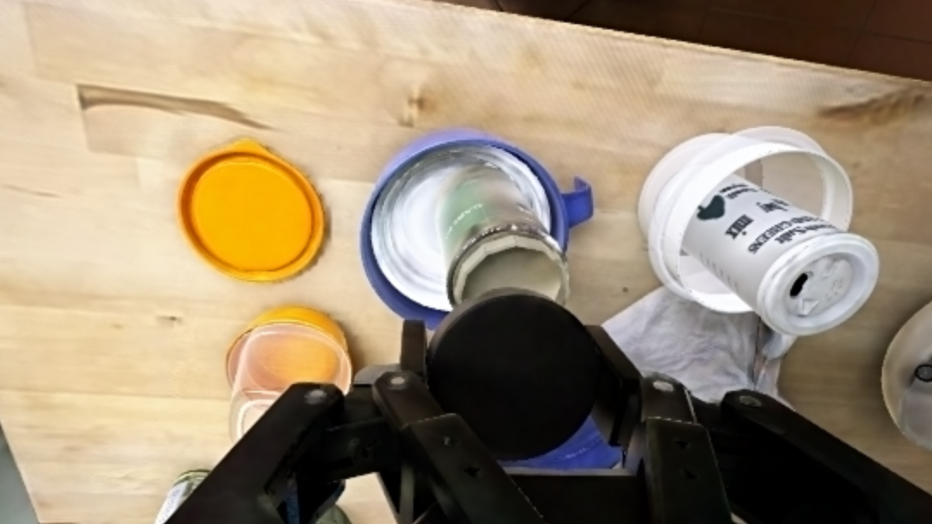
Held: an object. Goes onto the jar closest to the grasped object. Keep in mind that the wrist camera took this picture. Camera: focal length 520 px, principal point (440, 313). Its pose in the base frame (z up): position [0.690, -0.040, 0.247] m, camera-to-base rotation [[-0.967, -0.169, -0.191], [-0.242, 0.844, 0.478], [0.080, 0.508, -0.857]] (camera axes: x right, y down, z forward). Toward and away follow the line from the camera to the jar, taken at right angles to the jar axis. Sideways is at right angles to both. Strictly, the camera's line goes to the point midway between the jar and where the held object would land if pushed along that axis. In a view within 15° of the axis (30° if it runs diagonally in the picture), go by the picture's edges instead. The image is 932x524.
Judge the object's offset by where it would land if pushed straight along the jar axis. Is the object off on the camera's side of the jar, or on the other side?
the camera's side
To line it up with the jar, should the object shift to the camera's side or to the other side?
the other side
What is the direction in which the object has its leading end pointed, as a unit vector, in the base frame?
[-0.09, 0.32, -0.94]
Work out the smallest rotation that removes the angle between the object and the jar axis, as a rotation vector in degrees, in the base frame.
[-19, -5, 0]
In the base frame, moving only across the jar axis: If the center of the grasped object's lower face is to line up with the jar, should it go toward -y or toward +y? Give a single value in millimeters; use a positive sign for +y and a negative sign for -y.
-2.3
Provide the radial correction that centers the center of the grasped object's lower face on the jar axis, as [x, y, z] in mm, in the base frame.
[-11.3, -2.3, 0.0]
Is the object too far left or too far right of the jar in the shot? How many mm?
Left, 10.6 mm
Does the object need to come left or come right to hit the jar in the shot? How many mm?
Right, 10.6 mm
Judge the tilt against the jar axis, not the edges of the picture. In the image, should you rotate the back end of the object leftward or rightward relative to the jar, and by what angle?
Leftward, 6°
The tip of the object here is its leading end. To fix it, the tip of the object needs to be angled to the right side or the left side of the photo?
It needs to be angled to the right side.
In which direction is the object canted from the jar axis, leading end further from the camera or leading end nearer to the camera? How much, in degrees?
19° further
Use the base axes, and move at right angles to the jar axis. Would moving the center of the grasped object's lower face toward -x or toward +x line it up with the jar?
-x
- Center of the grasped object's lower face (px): (506, 368)
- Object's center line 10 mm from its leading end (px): (513, 378)
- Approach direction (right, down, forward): [-0.08, -0.51, 0.86]
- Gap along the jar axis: 46.1 mm
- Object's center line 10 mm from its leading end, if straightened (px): (513, 388)
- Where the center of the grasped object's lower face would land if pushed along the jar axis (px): (483, 295)
